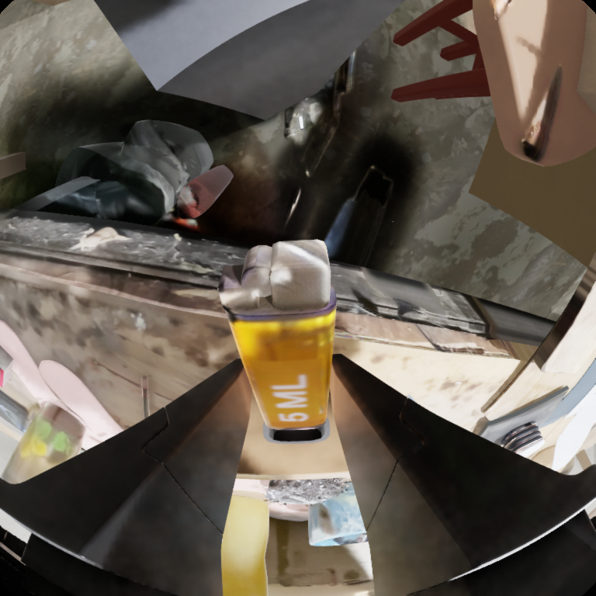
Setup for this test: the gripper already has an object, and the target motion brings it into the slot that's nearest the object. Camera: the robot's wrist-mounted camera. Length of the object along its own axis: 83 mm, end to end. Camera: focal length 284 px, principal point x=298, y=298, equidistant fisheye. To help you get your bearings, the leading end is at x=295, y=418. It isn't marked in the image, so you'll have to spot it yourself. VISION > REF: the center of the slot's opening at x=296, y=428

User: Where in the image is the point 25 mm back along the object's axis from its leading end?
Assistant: x=292, y=391

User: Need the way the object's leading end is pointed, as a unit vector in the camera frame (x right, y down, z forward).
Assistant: [0.04, 0.73, 0.68]

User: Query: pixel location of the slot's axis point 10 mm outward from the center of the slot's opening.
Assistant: x=295, y=423

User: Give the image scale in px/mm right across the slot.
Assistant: 2.0

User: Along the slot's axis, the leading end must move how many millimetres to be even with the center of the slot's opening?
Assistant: Hard to tell when looking along the axis: probably 10 to 25 mm. A look from the side would help.

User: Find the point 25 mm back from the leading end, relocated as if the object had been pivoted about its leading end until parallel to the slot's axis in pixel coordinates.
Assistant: x=293, y=399

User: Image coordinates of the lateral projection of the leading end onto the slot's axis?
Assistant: x=295, y=418

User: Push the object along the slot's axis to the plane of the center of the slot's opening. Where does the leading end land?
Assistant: x=296, y=428

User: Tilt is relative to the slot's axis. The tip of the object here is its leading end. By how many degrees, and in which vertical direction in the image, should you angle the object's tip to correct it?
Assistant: 7° up

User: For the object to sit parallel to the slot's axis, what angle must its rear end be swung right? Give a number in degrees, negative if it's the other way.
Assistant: 1

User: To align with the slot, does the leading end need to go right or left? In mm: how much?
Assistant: 0.2 mm left
